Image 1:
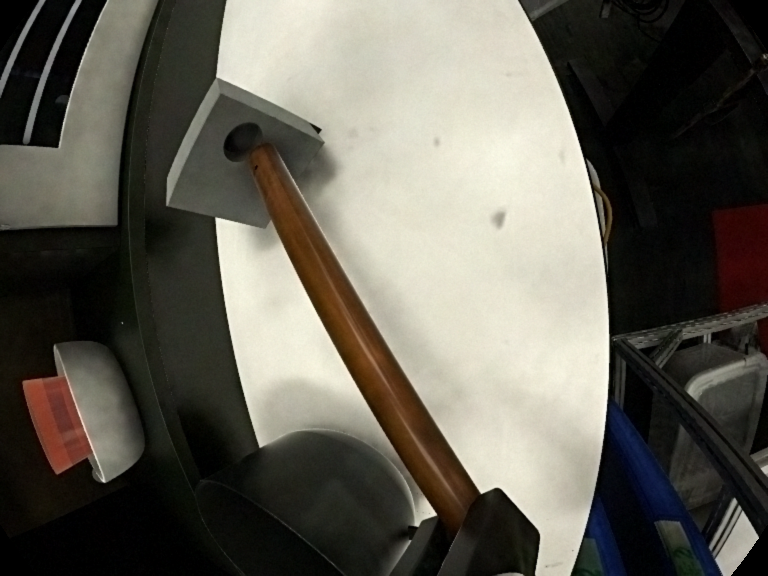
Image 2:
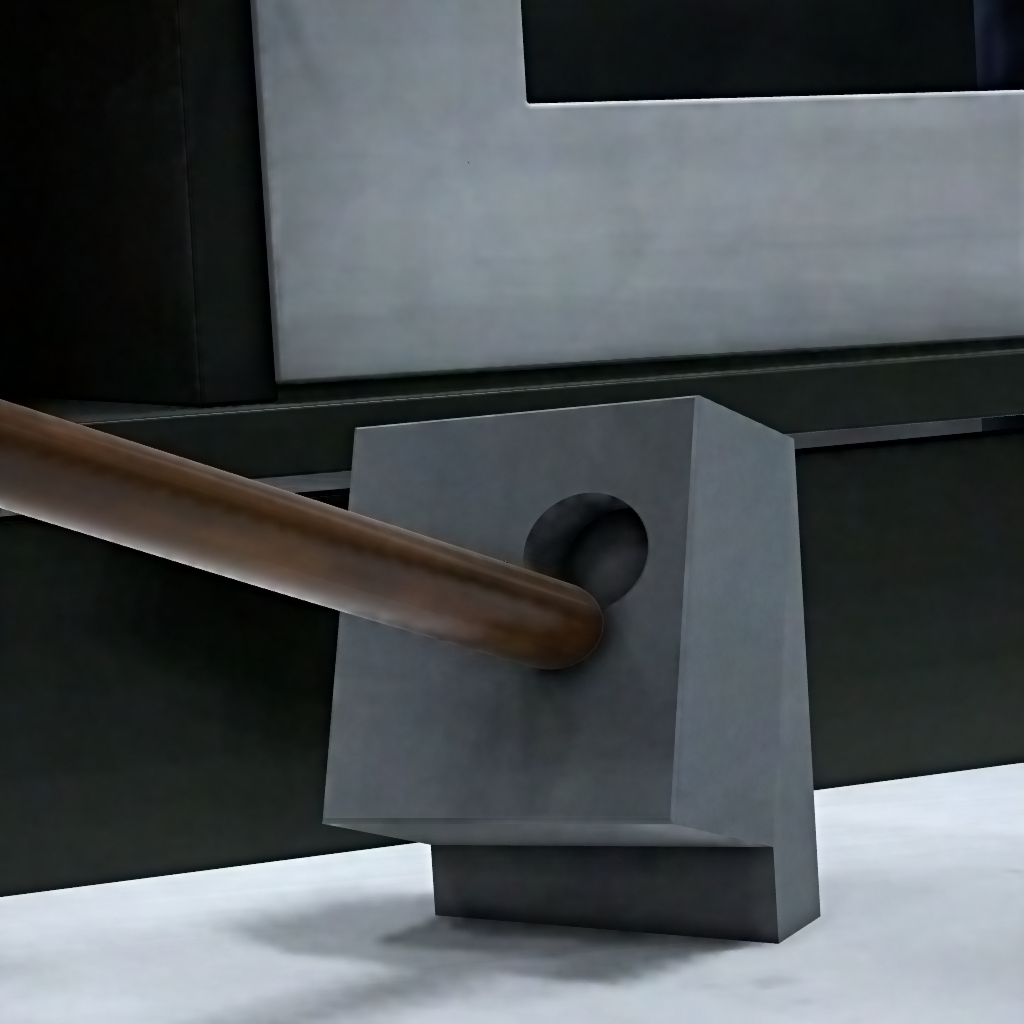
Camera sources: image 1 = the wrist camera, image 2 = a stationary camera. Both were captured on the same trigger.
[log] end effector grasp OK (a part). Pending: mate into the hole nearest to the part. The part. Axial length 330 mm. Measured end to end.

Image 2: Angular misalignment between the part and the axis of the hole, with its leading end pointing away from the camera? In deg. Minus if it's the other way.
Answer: 1.0
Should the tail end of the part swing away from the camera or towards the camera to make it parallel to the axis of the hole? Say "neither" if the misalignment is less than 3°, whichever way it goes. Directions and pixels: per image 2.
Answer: neither
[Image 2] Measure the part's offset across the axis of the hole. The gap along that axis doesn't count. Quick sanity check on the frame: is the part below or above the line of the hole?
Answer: Below
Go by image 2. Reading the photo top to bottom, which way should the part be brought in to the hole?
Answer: Toward the top
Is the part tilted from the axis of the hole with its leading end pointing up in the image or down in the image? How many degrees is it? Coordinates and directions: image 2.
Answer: up, 0.3°
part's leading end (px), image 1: x=260, y=155
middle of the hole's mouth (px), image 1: x=242, y=142
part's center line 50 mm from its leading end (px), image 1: x=292, y=217
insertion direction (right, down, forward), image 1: [-0.48, -0.75, 0.45]
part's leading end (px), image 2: x=561, y=628
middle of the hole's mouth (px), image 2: x=584, y=552
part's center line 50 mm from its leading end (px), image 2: x=352, y=565
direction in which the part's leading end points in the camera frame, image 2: [0.55, 0.20, 0.81]
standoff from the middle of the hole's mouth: 1.4 mm
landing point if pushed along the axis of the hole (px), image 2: x=567, y=630
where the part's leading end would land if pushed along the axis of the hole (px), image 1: x=260, y=154
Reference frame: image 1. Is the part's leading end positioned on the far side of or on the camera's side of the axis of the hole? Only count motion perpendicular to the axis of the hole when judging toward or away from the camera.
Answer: far side
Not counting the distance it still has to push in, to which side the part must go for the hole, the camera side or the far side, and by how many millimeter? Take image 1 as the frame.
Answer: To the camera side, 10.0 mm.
